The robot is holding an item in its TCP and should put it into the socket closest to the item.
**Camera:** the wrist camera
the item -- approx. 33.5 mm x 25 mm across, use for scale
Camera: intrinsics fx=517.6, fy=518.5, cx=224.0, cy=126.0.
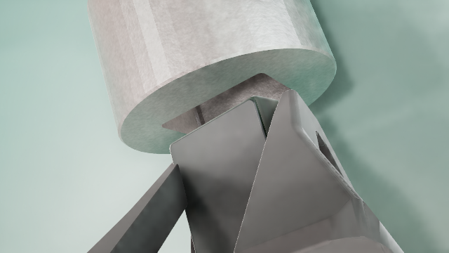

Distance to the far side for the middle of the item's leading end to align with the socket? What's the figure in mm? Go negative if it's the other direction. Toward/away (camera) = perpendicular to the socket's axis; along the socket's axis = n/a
2.6

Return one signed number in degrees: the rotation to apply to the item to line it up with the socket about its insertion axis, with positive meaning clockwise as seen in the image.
12

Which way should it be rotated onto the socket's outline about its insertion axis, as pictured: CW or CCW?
CW

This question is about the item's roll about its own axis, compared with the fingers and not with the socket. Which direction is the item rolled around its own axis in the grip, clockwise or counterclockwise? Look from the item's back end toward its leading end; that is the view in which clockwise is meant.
counterclockwise

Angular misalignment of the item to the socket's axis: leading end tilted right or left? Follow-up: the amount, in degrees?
right, 2°

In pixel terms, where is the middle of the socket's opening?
[230, 109]

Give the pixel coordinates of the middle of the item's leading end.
[235, 123]

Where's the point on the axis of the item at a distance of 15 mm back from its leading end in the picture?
[250, 172]

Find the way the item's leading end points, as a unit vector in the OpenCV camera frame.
[-0.27, -0.91, 0.32]

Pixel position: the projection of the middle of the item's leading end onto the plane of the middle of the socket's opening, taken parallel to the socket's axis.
[229, 105]

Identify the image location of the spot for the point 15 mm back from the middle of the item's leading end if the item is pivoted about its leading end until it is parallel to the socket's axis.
[252, 172]

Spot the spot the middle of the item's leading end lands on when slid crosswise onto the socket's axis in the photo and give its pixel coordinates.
[235, 126]
